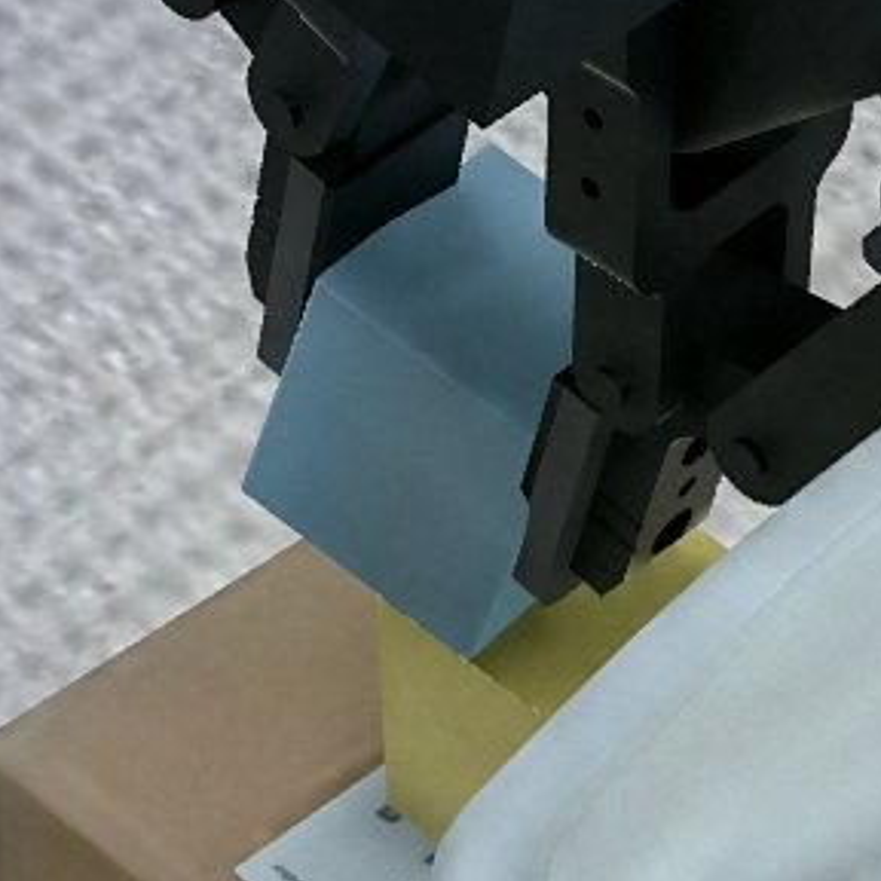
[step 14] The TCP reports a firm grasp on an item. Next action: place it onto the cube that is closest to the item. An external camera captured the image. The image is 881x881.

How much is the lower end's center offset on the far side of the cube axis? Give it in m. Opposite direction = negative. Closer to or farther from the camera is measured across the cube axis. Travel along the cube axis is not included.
0.009
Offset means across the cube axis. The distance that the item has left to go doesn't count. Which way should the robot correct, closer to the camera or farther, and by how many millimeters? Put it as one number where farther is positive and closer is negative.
-9 mm
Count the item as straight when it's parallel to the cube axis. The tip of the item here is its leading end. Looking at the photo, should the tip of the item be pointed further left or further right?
It should be pointed further right.
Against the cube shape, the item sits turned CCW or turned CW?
CCW
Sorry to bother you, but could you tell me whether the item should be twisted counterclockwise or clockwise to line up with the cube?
Clockwise
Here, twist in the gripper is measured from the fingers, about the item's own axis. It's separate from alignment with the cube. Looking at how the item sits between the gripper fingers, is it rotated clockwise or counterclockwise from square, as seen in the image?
Counterclockwise
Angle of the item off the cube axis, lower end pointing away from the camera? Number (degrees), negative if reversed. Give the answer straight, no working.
5
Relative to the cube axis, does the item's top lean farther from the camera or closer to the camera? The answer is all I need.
closer
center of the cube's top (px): (591, 598)
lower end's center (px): (437, 503)
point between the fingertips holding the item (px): (469, 412)
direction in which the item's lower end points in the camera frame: [-0.31, 0.62, 0.72]
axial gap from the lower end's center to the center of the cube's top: 0.006 m
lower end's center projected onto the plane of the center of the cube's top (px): (437, 544)
